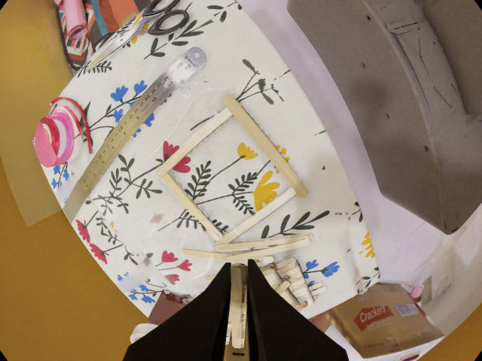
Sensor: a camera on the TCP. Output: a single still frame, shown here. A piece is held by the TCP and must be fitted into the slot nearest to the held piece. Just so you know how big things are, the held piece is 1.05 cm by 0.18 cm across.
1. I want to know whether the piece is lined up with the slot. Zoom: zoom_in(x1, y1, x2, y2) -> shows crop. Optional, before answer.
zoom_in(200, 261, 300, 361)
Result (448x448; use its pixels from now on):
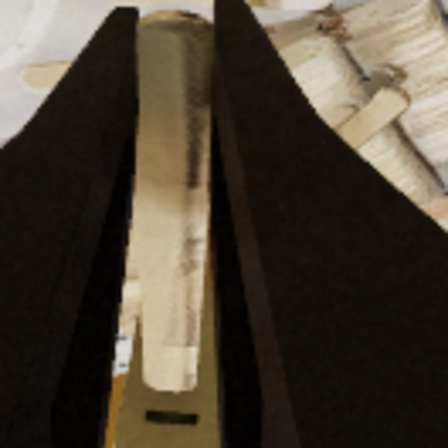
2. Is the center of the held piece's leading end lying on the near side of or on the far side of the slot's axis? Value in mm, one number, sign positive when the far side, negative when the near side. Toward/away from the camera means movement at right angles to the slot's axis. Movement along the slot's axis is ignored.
-3
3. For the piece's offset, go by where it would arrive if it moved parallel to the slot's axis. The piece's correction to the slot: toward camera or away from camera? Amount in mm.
Away from camera, 3 mm.
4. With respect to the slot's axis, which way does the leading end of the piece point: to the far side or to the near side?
far side
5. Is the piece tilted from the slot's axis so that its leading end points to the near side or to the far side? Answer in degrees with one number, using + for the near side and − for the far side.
-9
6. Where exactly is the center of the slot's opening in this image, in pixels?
(171, 418)
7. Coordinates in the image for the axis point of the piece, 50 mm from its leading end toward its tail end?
(171, 291)
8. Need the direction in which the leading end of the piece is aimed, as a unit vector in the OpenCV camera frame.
[-0.02, 0.93, 0.37]
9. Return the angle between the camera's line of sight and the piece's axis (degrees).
21 deg
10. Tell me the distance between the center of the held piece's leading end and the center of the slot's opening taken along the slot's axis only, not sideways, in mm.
21 mm
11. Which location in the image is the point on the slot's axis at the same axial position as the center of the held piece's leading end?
(169, 377)
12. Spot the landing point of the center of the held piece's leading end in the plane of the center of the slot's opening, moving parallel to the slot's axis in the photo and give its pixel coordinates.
(171, 428)
